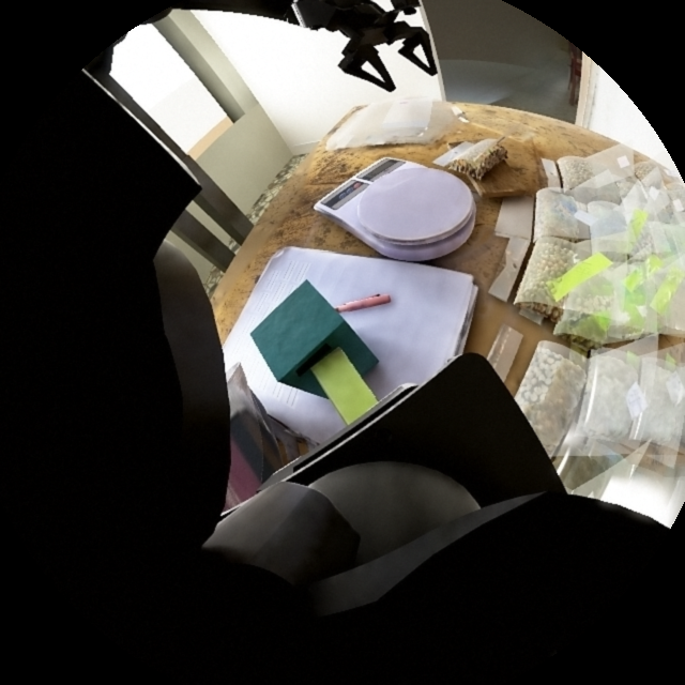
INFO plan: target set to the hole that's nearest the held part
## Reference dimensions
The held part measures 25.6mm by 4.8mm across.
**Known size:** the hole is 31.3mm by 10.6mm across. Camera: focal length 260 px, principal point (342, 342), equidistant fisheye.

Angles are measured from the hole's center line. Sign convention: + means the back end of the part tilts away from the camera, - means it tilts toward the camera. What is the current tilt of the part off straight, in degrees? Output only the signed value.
+4
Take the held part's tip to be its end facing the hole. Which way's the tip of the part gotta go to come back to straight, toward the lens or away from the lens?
Away
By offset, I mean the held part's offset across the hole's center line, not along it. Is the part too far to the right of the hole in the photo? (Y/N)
Y
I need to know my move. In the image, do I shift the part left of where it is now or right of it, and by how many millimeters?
Left of it, 8.3 mm
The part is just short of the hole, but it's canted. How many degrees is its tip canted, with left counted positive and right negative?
-4°
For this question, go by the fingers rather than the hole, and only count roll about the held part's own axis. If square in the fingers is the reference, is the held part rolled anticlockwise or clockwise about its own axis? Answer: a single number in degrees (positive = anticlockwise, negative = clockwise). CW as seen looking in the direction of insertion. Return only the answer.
-1
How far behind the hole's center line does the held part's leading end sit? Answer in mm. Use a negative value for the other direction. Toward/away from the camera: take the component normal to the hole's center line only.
4.7
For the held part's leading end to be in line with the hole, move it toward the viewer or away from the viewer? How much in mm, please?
4.7 mm toward
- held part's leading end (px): (325, 358)
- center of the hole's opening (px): (312, 360)
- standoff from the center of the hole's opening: 2.2 mm
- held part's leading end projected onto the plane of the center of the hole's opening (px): (323, 356)
